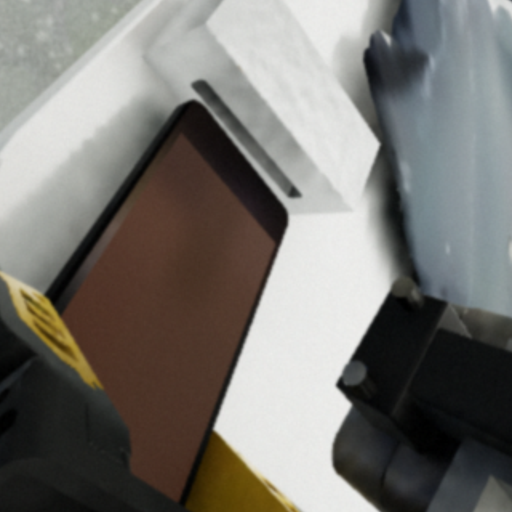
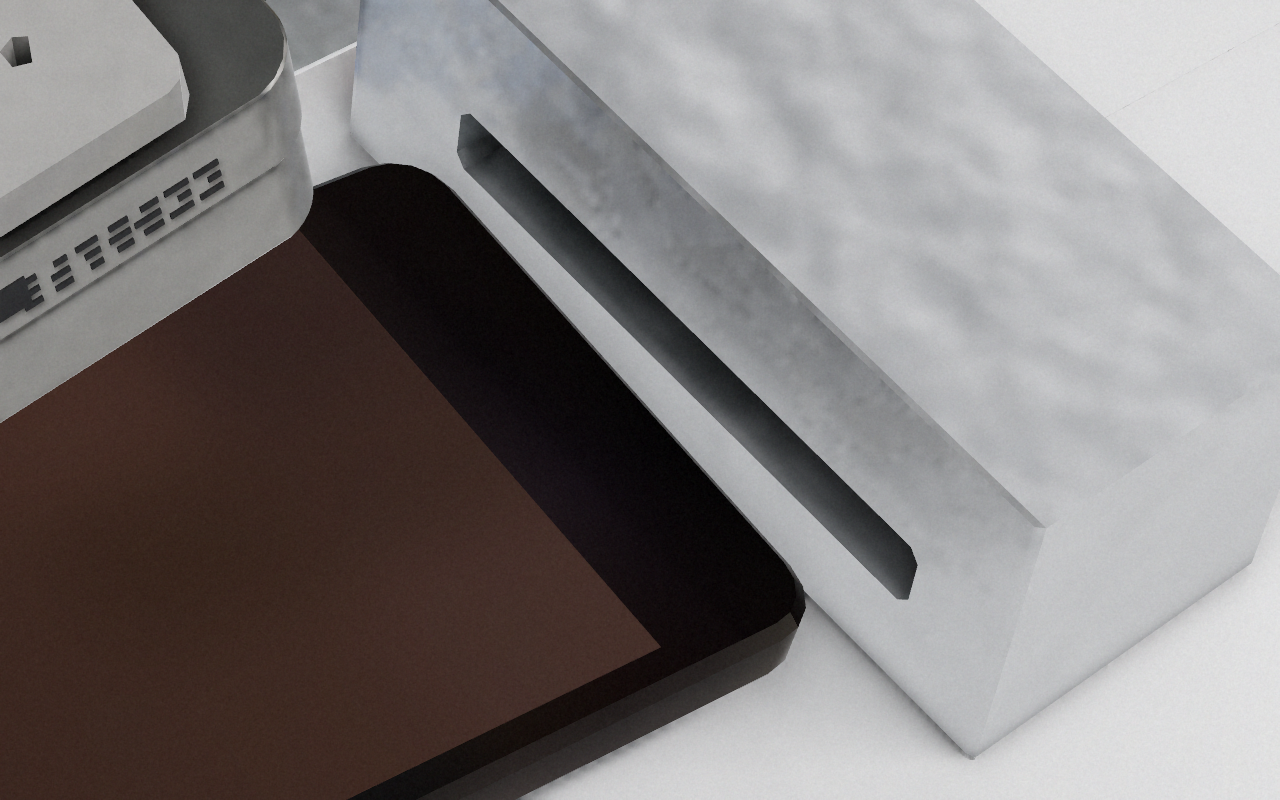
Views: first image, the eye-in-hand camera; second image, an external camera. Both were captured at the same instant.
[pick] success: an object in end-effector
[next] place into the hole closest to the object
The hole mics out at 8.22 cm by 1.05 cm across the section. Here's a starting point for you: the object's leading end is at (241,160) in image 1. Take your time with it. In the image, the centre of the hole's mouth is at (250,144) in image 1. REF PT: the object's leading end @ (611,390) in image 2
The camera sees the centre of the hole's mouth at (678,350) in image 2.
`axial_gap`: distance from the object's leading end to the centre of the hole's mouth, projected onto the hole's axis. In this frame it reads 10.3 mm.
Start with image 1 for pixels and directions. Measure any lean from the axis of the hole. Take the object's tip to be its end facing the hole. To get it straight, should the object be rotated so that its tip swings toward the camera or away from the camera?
Toward the camera
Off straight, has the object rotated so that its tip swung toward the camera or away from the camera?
Away from the camera
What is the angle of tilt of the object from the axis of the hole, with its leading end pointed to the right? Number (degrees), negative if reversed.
-2
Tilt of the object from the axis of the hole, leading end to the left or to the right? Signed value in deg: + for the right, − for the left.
-2
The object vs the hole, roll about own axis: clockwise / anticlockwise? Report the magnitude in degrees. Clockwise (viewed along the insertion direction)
0°
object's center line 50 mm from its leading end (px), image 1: (199,244)
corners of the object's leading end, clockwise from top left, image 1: (186,103), (201,97), (290,210), (275,213)
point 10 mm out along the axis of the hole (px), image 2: (614,390)
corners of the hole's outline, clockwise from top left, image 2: (462,105), (920,556), (905,608), (455,161)
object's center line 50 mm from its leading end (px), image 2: (264,541)
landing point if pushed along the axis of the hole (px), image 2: (678,348)
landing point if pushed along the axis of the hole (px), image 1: (250,144)
